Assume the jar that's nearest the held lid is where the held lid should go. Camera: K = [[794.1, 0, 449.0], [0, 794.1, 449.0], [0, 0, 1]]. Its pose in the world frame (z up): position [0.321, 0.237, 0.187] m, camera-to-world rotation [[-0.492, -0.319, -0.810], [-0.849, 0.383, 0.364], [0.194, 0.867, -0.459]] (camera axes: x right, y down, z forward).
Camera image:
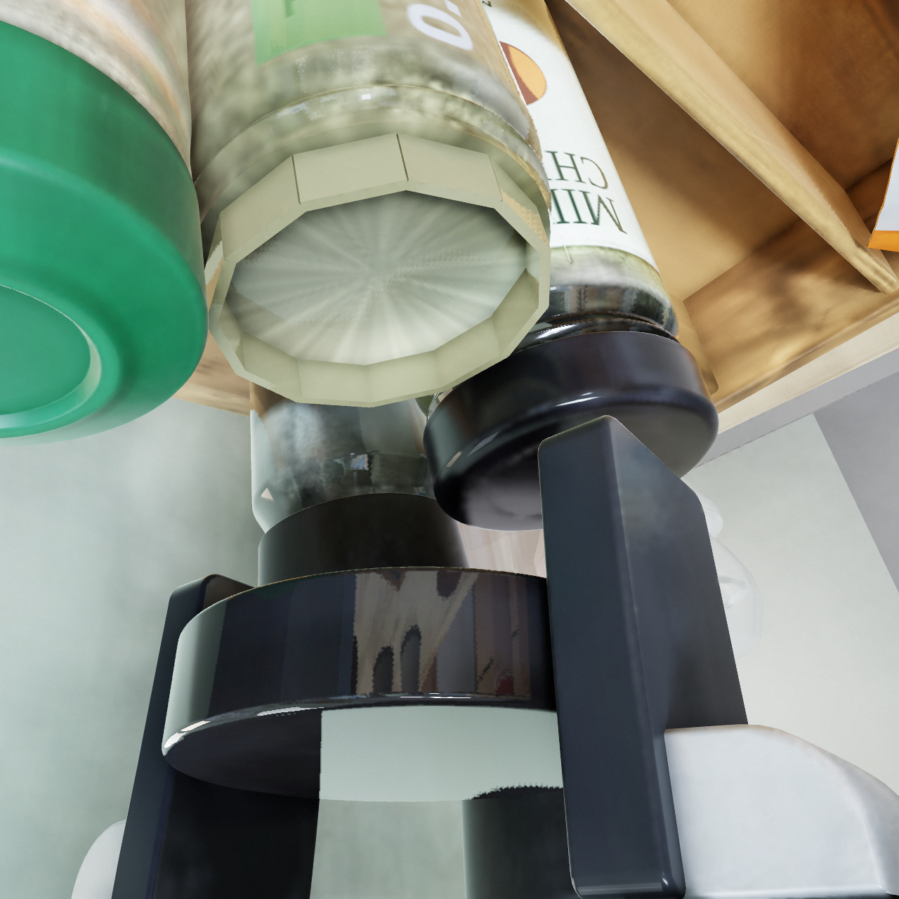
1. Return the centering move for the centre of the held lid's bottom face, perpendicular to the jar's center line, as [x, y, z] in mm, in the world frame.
[2.9, -5.7, 0.0]
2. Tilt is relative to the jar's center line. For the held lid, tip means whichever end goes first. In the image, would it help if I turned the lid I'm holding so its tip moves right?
No
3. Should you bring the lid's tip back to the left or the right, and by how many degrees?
The left, 10.0°
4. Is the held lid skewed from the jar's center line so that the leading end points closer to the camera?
No
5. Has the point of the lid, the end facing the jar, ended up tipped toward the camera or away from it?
Away from it
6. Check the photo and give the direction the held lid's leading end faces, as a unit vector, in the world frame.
[-0.15, -0.12, -0.98]
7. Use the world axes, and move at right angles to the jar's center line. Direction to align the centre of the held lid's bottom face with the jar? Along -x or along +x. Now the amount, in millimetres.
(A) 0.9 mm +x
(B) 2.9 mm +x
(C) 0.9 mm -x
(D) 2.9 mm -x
B
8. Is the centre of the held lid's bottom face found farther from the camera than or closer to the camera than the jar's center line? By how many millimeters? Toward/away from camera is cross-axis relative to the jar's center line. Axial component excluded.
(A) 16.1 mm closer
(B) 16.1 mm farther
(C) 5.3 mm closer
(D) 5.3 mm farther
D
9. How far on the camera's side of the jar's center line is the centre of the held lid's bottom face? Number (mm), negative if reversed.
-5.3
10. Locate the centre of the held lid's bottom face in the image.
(418, 657)
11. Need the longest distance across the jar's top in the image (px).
348 px
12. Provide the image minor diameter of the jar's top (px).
218 px
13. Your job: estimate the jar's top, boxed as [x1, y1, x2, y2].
[210, 182, 552, 406]
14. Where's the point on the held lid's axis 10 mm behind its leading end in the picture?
(418, 755)
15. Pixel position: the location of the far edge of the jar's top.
(400, 403)
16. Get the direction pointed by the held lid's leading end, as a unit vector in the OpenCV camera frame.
[-0.02, -0.85, 0.53]
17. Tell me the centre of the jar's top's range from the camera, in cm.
10.2 cm
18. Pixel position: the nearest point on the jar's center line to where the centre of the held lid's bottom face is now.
(450, 637)
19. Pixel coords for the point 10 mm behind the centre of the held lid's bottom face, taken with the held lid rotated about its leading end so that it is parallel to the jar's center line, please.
(436, 754)
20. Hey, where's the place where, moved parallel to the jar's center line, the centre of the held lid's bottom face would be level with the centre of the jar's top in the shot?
(363, 344)
